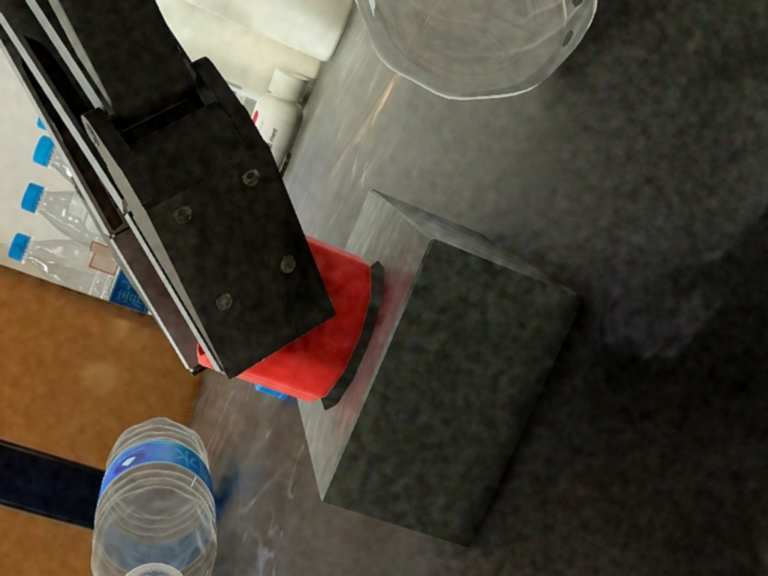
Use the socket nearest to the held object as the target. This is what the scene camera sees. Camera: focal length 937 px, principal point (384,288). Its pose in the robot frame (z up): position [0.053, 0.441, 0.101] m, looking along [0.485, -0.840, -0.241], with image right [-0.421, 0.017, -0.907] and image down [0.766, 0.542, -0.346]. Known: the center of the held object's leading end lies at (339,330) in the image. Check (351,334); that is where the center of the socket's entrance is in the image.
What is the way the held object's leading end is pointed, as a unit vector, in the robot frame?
[0.03, -0.06, -1.00]
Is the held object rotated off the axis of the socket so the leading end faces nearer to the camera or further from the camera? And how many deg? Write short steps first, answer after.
If it were straight, the held object would be seen about 78° from end-on
It's seen about 74° from end-on
Its rear end leans 78 - 74 = 4° nearer to the camera, so its leading end points further from the camera
So: 4° further
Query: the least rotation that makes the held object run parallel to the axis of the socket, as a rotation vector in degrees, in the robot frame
[4, 2, 0]
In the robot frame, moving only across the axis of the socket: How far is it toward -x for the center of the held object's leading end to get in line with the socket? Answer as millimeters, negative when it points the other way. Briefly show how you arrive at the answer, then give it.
Move toward the bottom of the picture ≈ 0.0 mm, along [0.83, 0.55, 0.00]
Move further from the camera ≈ -0.1 mm, along [0.55, -0.83, 0.00]
x: 0.0 × 0.83 + -0.1 × 0.55 = -0.1 mm
So: 0.1
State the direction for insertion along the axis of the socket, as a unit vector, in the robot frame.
[0.00, 0.00, -1.00]
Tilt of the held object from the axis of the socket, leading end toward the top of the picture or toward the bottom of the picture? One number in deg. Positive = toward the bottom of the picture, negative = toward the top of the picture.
0
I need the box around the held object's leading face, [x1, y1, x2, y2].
[307, 258, 373, 403]
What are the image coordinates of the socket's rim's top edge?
(378,260)
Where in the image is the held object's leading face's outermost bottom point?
(313,403)
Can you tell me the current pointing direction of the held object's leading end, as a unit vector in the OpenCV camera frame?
[0.89, 0.34, 0.31]
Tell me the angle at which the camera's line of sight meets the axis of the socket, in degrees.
77
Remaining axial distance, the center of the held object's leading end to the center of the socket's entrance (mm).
3.1 mm
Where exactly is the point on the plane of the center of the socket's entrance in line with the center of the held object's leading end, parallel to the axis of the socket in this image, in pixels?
(351,334)
